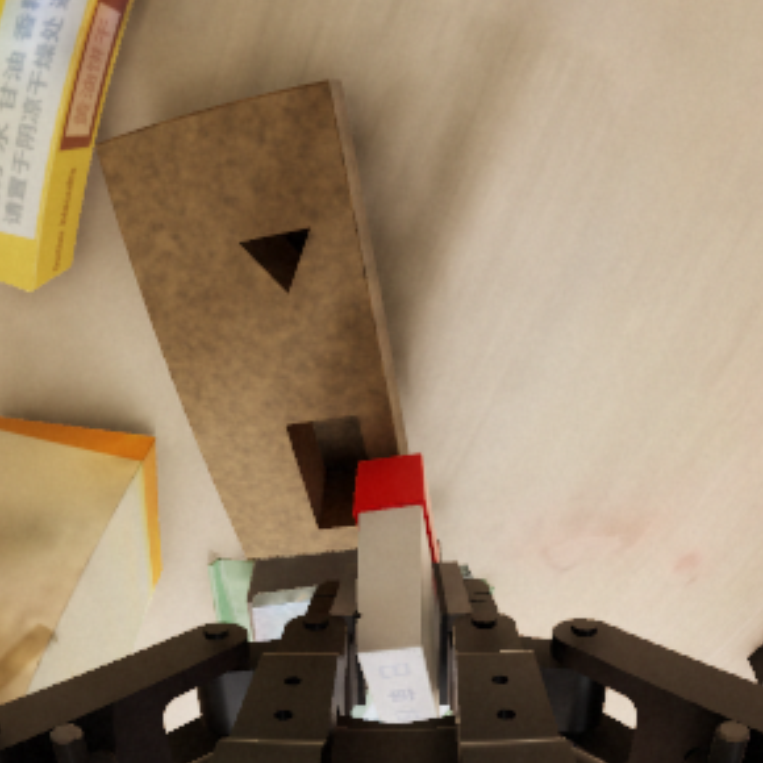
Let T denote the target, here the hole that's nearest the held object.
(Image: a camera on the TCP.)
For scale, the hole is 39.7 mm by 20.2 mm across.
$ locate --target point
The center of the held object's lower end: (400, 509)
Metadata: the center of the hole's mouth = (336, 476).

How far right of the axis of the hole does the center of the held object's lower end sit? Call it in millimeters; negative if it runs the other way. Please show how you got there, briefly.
Leading end at (400, 509), hole at (336, 476)
Gap along the axis ≈ 3.7 mm
Pushed straight in, it lands at (400, 501)
Its miss has a component of 64.9 px right
Scale that way ≈ 3.42 px/mm
Offset = 64.9 / 3.42 = 19.0 mm
Final answer: 19.0

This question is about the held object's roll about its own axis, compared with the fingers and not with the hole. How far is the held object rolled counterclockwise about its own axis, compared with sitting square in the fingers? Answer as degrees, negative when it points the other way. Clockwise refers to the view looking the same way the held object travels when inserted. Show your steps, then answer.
Across its leading end, its midline runs from (370, 513) to (431, 505)
Square in the fingers, that would run from (369, 510) to (431, 509)
So it's rolled about 8° counterclockwise
Final answer: 8

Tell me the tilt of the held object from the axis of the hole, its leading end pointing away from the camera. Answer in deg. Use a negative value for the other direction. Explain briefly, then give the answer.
Leading end at (400, 509)
50 mm back along its center line: (401, 643)
If it were straight, that would be at (404, 652)
The difference has a component of 8.7 px toward the camera
At about 2.44 px/mm, that's 8.7 / 2.44 = 3.6 mm
Its back end leans asin(3.6 / 50) = 4° that way, so its leading end points away from the camera
Final answer: 4

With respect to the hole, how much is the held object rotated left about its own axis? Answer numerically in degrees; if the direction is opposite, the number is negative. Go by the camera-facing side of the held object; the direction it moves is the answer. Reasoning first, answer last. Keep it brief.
Across its leading end, its midline runs from (370, 513) to (431, 505)
Matched to the hole, that would run from (370, 513) to (431, 506)
So it's rolled about 1° left
Final answer: 1

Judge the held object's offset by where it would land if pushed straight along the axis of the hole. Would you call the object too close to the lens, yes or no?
No

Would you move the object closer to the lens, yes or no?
Yes

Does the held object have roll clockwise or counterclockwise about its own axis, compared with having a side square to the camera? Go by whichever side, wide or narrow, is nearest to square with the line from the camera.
Counterclockwise

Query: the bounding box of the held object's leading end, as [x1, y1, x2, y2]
[357, 452, 438, 560]

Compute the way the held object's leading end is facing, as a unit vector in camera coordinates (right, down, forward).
[0.01, -0.50, 0.86]

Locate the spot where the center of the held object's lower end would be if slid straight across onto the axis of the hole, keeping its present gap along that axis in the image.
(335, 485)

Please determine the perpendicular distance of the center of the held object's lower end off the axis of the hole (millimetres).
20.8 mm
